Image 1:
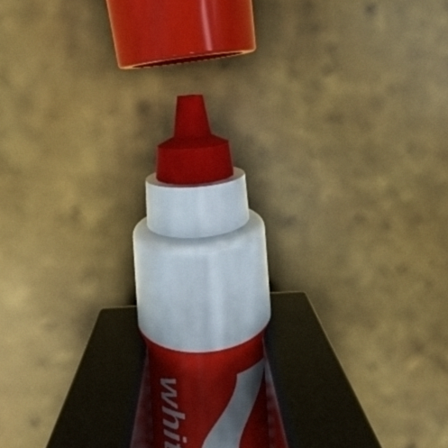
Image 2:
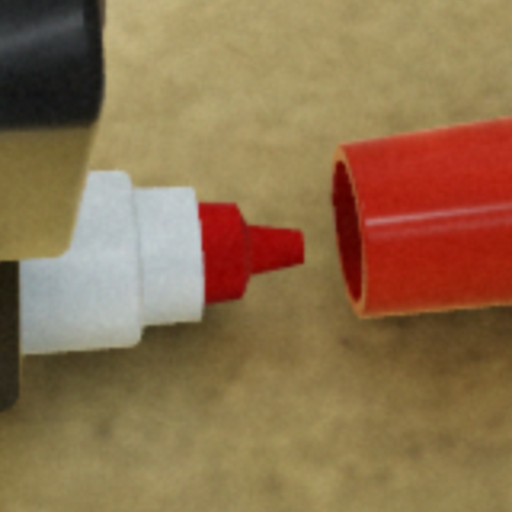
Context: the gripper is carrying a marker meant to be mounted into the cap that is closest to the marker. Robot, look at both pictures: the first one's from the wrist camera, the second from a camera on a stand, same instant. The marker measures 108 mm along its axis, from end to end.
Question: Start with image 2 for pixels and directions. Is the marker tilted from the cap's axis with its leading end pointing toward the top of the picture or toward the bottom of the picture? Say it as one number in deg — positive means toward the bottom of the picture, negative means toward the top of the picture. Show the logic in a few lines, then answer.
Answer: Leading end at [302, 246]
20 mm back along its center line: [88, 260]
If it were straight, that would be at [90, 274]
The difference has a component of 13.5 px toward the top of the picture
At about 10.86 px/mm, that's 13.5 / 10.86 = 1.2 mm
Its rear end leans asin(1.2 / 20) = 3° that way, so its leading end points toward the bottom of the picture
Final answer: +3
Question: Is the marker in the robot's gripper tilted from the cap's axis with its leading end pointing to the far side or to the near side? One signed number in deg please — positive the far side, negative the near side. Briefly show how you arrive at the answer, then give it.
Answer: If it were straight, the marker would be seen about 81° from end-on
It's seen about 83° from end-on
Its rear end leans 83 - 81 = 2° to the far side, so its leading end points to the near side
Final answer: -2
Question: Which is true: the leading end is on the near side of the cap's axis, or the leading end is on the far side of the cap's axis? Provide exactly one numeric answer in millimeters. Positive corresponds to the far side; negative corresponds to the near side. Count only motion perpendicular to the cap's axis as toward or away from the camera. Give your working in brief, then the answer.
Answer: Image 2: leading end at [302, 246], cap at [348, 231]
Image 1: leading end at [189, 95], cap at [187, 60]
Let g be the gap along the axis, d the offset away from image 2's camera, and s the offset downward in image 2
s ≈ 0.9 mm
In image 2 it looks 4.5 mm out along the axis: 0.99 g + 0.17 d = 4.5
In image 1 it looks -0.3 mm across the axis (right is positive): -0.67 d + 0.75 s = -0.3
Solving: g = 4.3 mm, d = 1.5 mm
Final answer: +1.5
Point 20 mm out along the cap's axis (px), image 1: [209, 222]
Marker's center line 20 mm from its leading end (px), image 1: [200, 254]
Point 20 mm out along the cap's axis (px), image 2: [136, 258]
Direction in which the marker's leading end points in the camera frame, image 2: [0.98, -0.07, 0.17]
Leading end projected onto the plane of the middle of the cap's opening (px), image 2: [346, 241]
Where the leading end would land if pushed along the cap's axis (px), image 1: [185, 60]
